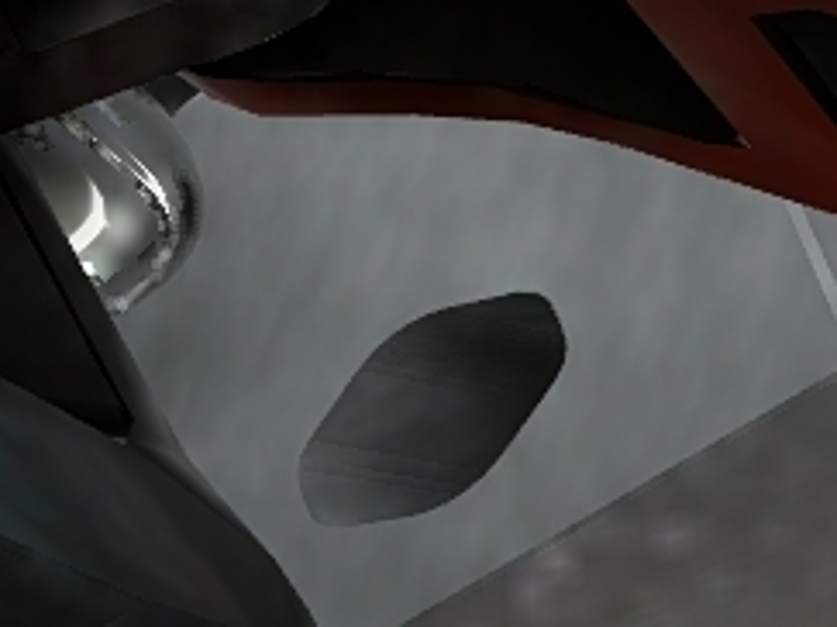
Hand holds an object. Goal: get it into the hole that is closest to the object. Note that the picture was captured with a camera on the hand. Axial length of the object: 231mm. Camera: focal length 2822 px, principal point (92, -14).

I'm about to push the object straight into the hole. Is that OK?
No. Tilt the object's tail end 16.3° toward the bottom of the picture and 9.3° further from the camera, pivoting on its leading end. Move the object 3.7 mm toward the bottom of the picture and 11.3 mm nearer to the camera. Then slide it straight in.
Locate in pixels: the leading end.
(120, 290)
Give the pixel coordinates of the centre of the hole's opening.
(427, 412)
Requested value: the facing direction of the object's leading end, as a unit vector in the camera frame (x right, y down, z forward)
[0.51, 0.47, 0.72]
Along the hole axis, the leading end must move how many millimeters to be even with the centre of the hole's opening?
18.0 mm
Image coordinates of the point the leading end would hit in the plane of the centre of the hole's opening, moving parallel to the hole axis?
(308, 330)
